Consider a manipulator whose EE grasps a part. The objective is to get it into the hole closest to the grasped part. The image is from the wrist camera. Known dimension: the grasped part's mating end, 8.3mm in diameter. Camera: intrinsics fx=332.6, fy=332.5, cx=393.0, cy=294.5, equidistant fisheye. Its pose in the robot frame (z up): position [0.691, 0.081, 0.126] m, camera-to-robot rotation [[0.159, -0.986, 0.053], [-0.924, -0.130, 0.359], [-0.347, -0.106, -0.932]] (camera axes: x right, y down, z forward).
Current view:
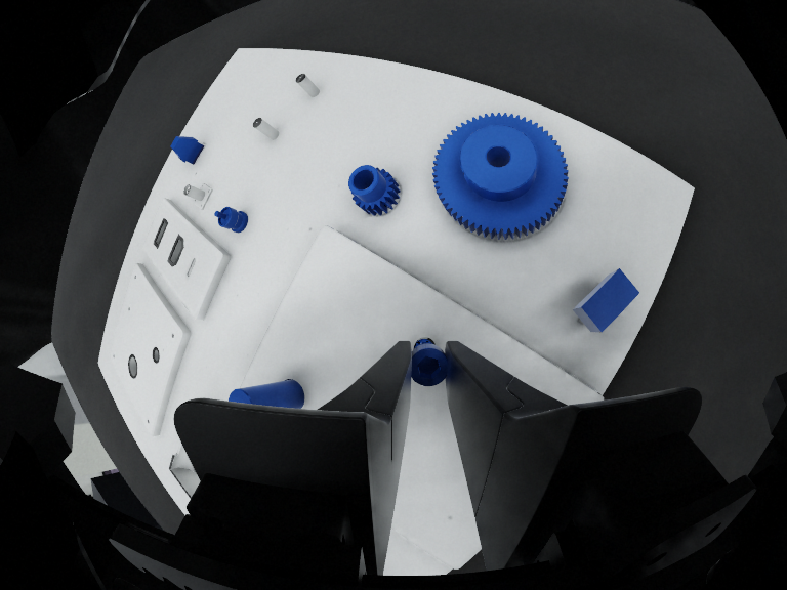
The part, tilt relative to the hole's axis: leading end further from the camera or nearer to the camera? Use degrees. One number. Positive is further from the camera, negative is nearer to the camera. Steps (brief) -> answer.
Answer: Leading end at x=423, y=348
20 mm back along its center line: x=427, y=360
If it were straight, that would be at x=408, y=351
The difference has a component of 15.6 px nearer to the camera
At about 2.79 px/mm, that's 15.6 / 2.79 = 5.6 mm
Its tail end leans asin(5.6 / 20) = 16° that way, so its leading end points further from the camera
Answer: 16
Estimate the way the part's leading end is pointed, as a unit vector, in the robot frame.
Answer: [0.11, 0.34, -0.93]
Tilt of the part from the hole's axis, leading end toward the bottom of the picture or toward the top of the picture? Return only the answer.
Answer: up
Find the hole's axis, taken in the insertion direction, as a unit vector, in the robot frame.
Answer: [0.00, 0.00, -1.00]
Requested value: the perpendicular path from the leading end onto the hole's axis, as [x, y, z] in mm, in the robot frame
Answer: [-0.1, 0.5, 0.0]
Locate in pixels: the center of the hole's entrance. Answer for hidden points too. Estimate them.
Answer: x=424, y=348
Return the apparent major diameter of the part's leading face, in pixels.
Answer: 21
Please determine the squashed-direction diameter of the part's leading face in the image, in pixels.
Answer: 20
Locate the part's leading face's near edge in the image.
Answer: x=433, y=345
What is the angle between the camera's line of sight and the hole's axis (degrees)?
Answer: 15
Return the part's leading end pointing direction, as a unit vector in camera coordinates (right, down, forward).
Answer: [0.03, -0.06, 1.00]
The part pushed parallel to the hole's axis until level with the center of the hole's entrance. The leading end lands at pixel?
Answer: x=426, y=348
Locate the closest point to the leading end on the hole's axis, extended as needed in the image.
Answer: x=422, y=348
